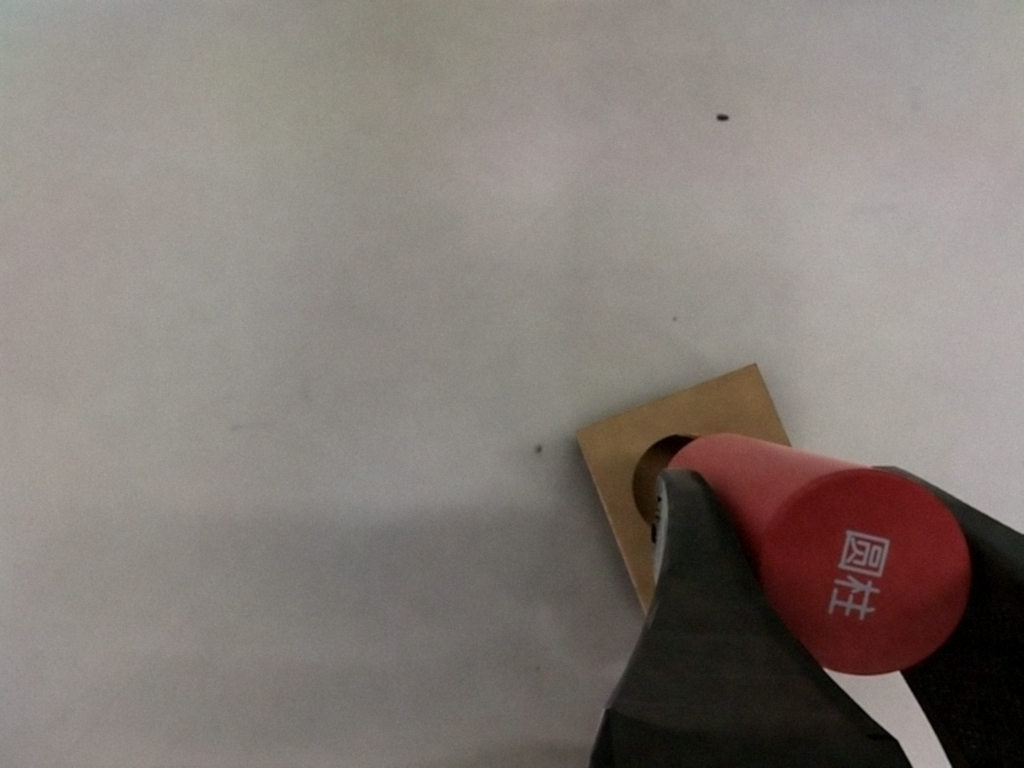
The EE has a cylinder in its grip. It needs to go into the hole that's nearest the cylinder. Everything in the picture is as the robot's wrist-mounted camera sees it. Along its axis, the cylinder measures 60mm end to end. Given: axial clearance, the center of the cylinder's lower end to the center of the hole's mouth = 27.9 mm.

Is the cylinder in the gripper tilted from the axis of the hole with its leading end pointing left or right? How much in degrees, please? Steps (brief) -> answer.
Leading end at x=723, y=495
50 mm back along its center line: x=821, y=556
If it were straight, that would be at x=799, y=518
The difference has a component of 21.6 px right
At about 6.85 px/mm, that's 21.6 / 6.85 = 3.2 mm
Its rear end leans asin(3.2 / 50) = 4° that way, so its leading end points left
=> 4 degrees left
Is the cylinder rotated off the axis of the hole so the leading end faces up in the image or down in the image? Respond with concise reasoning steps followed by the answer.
Leading end at x=723, y=495
50 mm back along its center line: x=821, y=556
If it were straight, that would be at x=799, y=518
The difference has a component of 38.7 px down in the image
At about 6.73 px/mm, that's 38.7 / 6.73 = 5.8 mm
Its rear end leans asin(5.8 / 50) = 7° that way, so its leading end points up in the image
=> up
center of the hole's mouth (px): x=689, y=487
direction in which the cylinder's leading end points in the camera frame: [0.03, -0.02, 1.00]
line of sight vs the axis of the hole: 10 degrees
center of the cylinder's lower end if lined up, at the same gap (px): x=710, y=494
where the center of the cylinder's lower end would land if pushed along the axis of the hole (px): x=700, y=488
